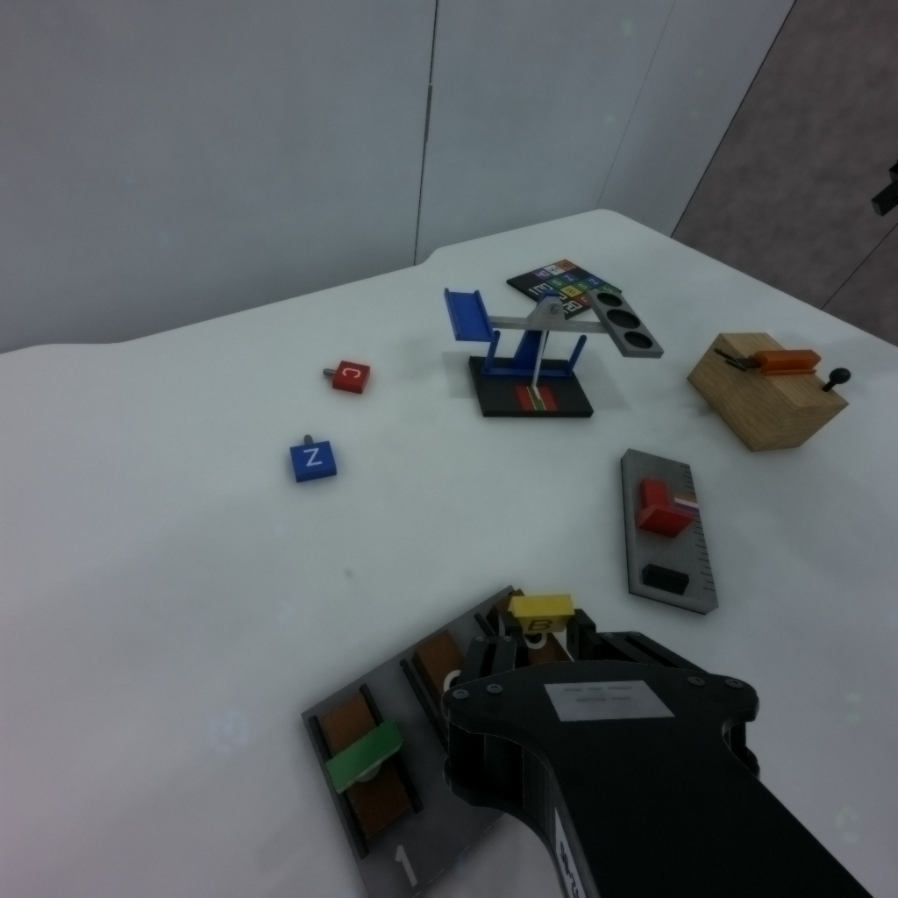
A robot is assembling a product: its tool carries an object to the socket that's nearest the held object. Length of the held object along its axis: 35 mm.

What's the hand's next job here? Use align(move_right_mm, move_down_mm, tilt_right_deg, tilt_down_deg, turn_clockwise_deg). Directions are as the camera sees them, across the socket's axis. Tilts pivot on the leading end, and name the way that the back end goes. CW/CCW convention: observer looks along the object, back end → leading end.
align(1.7, 0.8, 9, -1, 0)

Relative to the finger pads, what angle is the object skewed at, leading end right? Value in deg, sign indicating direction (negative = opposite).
1
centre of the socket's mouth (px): (533, 634)
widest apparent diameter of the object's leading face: 11 px
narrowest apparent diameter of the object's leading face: 10 px
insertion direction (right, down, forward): [-0.15, 0.65, 0.74]
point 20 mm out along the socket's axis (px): (546, 620)
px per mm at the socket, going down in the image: 2.1
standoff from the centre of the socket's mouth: 2.0 mm
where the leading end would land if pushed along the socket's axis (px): (529, 632)
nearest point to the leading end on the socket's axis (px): (534, 632)
